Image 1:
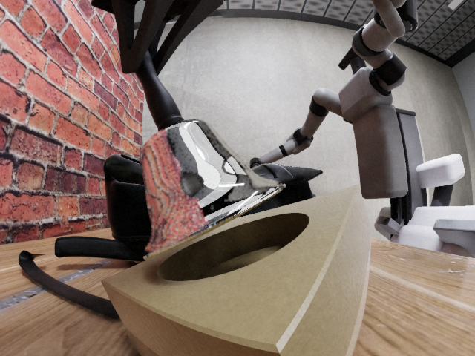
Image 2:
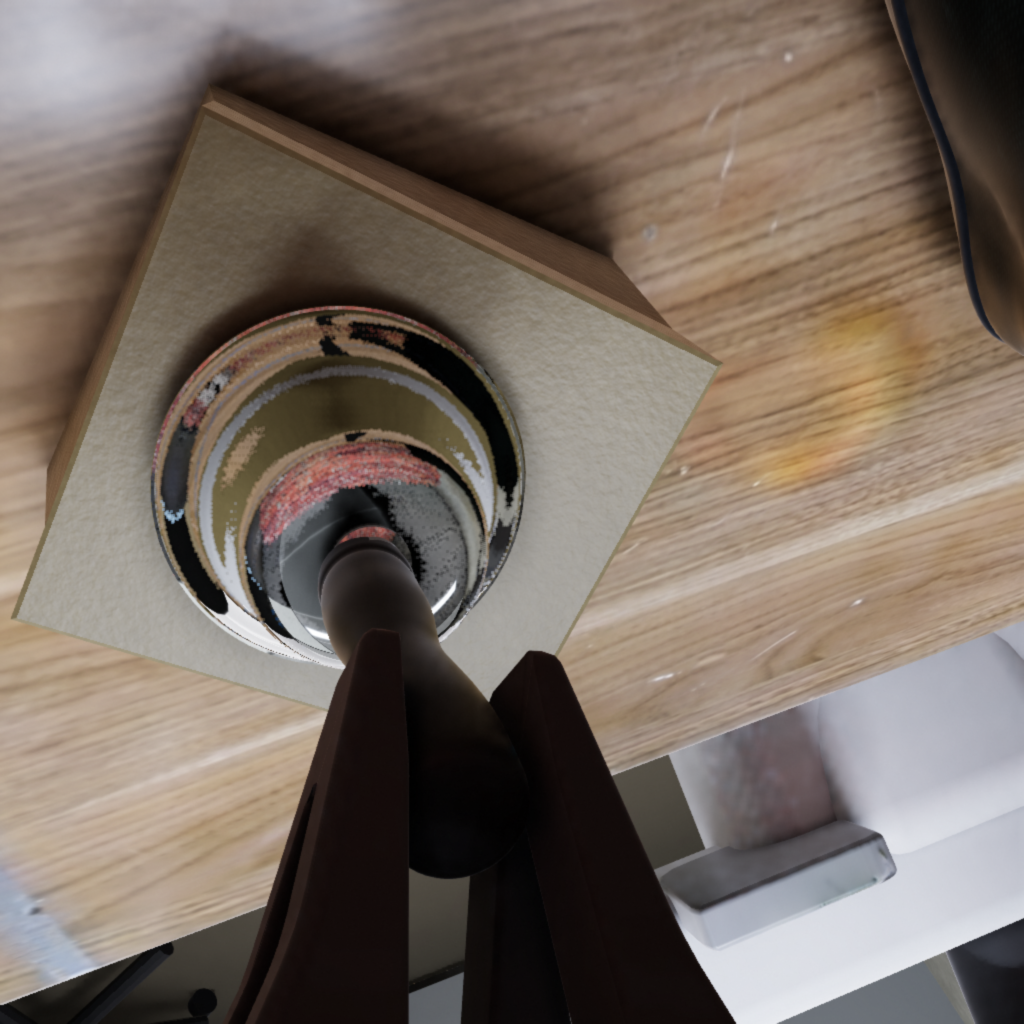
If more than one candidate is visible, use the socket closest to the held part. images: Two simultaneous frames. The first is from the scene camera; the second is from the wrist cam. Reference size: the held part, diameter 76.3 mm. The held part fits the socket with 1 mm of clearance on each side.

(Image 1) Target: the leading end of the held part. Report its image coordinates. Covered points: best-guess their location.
[216, 224]
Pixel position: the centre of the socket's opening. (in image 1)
[231, 241]
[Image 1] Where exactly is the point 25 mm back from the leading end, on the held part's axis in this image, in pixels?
[193, 179]
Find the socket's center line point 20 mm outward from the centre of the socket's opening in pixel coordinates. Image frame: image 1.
[217, 204]
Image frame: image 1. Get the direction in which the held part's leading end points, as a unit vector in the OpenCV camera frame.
[0.47, 0.88, -0.11]
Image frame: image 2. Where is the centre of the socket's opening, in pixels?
[351, 488]
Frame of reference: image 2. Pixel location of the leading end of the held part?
[345, 491]
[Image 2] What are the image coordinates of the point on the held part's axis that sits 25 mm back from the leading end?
[356, 523]
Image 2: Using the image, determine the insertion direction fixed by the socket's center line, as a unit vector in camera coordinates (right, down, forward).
[-0.20, -0.40, 0.90]
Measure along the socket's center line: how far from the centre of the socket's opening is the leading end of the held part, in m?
0.0108 m
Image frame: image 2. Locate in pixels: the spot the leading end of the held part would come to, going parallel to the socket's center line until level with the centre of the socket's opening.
[342, 472]
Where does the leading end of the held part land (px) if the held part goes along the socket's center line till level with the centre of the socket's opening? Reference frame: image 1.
[223, 244]
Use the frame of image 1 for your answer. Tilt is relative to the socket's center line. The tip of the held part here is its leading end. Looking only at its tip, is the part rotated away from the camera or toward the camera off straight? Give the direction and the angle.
Toward the camera, 5°
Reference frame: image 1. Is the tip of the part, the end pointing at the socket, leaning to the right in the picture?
Yes
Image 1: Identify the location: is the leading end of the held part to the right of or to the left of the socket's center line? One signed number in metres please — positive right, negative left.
-0.0041
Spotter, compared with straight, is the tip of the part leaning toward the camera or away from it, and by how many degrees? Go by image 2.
Away from the camera, 8°
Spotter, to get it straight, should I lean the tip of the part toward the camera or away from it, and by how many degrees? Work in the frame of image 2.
Toward the camera, 8°
